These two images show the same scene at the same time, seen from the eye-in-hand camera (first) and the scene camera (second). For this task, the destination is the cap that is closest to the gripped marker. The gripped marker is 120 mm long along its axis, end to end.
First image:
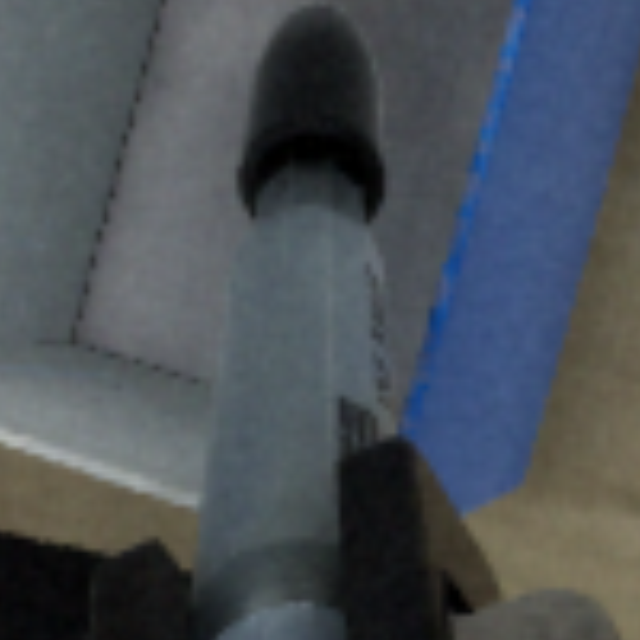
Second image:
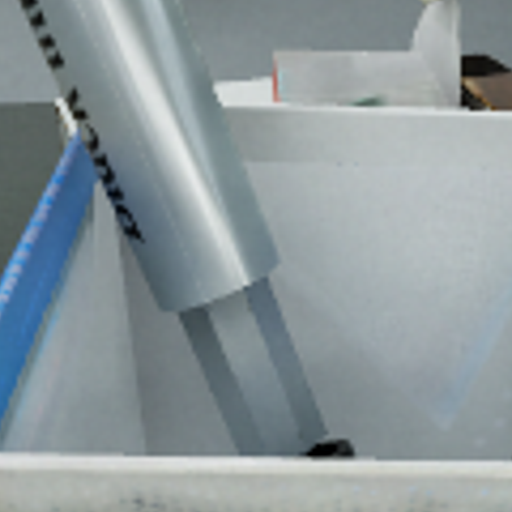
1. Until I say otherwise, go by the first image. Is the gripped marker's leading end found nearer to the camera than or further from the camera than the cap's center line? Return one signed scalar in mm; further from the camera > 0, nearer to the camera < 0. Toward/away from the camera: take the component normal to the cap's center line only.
2.7
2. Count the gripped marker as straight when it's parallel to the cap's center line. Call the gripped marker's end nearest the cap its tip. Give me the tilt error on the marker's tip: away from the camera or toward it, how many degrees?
Away from the camera, 11.0°
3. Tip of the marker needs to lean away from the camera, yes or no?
No
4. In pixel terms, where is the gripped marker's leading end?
[310, 211]
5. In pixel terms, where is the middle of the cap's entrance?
[312, 184]
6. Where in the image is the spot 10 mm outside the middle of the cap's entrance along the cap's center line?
[310, 220]
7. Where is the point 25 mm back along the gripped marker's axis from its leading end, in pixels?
[309, 277]
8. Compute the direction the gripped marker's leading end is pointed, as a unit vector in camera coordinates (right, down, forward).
[0.03, -0.31, 0.95]
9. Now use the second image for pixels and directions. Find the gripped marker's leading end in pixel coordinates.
[283, 444]
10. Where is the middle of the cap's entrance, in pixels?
[289, 464]
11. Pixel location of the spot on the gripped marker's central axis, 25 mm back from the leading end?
[227, 310]
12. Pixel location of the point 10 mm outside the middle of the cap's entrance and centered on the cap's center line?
[268, 409]
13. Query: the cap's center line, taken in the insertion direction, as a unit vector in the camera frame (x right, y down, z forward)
[0.35, 0.91, 0.20]
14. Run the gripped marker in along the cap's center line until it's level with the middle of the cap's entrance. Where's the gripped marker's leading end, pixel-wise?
[289, 461]
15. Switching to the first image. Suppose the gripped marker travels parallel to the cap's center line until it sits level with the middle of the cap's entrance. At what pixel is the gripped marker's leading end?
[311, 200]
